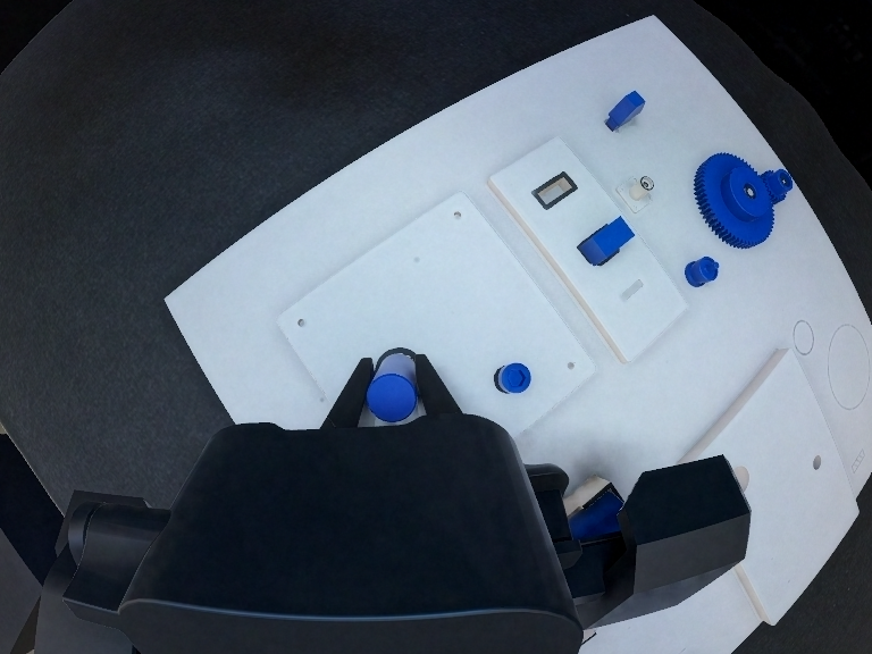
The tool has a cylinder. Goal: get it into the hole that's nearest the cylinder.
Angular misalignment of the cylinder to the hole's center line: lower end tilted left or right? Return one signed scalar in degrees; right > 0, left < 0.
1
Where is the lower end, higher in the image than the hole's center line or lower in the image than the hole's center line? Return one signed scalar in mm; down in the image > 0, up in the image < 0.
0.3
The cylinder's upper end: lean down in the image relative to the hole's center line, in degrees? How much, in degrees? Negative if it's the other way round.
12
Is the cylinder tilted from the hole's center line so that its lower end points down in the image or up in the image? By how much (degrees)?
12° up
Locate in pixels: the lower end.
(398, 372)
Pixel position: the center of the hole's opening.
(399, 372)
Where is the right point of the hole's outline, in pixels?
(418, 372)
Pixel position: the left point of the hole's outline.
(379, 372)
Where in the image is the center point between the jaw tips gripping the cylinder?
(390, 365)
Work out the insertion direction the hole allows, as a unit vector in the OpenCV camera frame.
[-0.06, 0.14, 0.99]
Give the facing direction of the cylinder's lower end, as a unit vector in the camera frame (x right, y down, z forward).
[-0.04, -0.07, 1.00]
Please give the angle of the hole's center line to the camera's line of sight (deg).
3
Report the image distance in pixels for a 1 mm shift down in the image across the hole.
2.2
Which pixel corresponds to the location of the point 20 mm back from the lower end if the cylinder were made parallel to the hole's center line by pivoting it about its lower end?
(396, 370)
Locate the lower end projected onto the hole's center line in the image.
(398, 371)
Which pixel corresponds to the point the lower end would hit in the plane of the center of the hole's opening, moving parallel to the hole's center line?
(398, 372)
